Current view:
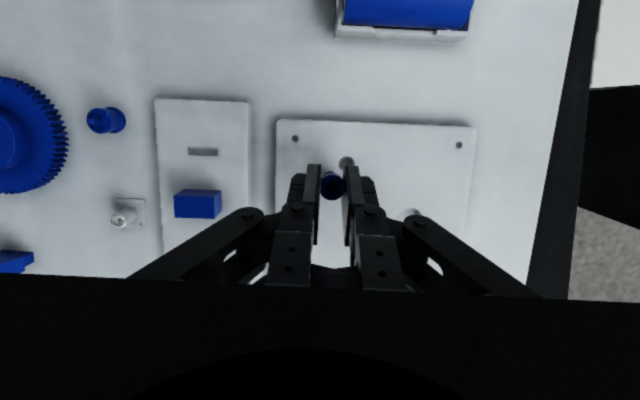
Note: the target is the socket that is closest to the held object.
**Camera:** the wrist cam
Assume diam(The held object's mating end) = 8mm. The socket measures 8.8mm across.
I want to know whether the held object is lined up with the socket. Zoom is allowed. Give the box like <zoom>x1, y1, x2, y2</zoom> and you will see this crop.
<zoom>290, 130, 390, 230</zoom>
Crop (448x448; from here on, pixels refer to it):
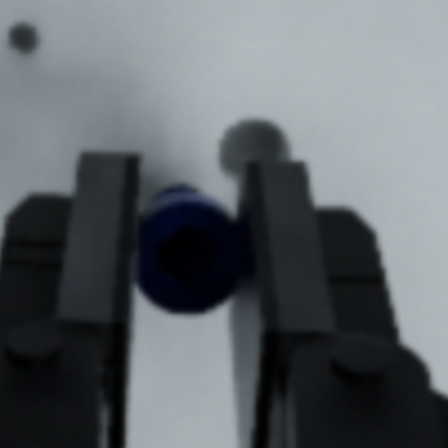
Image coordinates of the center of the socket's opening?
[253, 154]
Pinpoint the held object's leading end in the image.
[180, 217]
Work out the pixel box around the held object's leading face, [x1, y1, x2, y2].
[147, 184, 213, 249]
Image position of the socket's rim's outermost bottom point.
[252, 190]
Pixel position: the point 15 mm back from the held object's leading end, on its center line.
[184, 238]
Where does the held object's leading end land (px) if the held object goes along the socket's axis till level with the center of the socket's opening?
[179, 212]
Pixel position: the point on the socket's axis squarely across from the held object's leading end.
[255, 158]
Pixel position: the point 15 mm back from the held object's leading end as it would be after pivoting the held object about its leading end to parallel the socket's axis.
[186, 241]
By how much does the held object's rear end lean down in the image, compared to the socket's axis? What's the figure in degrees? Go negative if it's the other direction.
-1
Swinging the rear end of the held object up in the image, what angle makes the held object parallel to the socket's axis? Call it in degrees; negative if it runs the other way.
-1
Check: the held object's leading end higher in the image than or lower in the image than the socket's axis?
lower
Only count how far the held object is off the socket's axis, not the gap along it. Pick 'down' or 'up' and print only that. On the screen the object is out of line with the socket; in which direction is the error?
down
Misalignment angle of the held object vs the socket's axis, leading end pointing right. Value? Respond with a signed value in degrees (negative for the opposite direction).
1
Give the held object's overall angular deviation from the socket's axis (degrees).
2
